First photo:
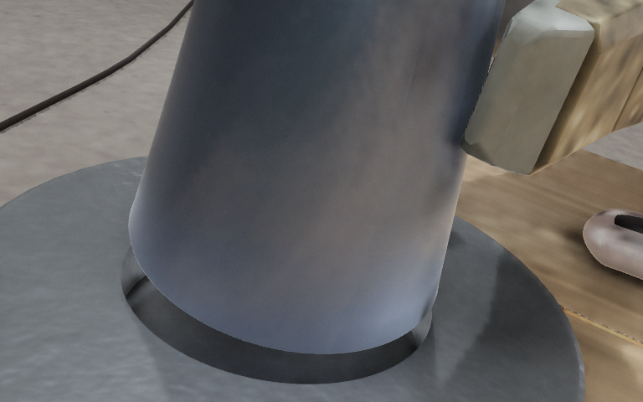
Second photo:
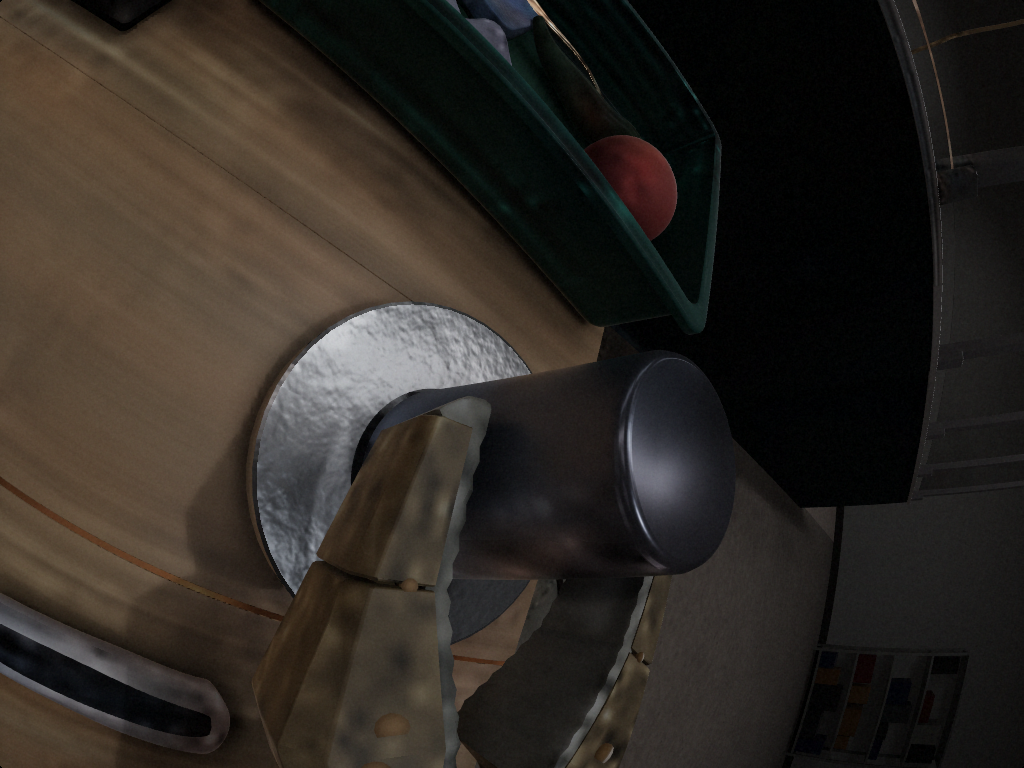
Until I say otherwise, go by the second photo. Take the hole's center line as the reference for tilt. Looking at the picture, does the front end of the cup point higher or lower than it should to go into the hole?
lower
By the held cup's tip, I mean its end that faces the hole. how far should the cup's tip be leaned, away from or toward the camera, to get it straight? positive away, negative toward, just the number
-5.5°
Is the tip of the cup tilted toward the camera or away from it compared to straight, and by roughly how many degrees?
Away from the camera, 5.5°
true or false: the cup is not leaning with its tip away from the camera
false
